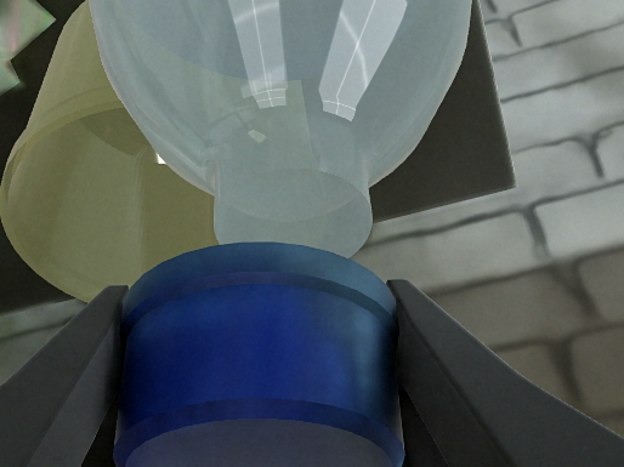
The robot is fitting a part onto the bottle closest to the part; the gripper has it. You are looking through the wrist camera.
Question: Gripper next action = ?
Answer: Swing the part's back end 5° closer to the camera, pivoting on its leading end. Shift the part 5 mm right and 13 mm farther from the camera. Then push it straight on.
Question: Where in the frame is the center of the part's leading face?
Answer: [260, 321]
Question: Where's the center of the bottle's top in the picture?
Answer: [293, 225]
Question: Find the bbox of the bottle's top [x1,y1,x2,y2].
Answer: [212, 168, 372, 275]
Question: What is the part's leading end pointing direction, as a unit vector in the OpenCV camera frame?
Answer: [-0.01, -0.77, 0.64]
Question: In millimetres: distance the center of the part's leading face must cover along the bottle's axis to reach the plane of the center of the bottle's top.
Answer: 28 mm
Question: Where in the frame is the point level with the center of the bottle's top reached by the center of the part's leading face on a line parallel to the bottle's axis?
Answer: [257, 170]
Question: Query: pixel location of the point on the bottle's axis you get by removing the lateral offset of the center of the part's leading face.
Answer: [301, 373]
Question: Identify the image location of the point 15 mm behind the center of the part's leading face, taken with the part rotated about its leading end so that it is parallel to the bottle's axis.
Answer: [261, 427]
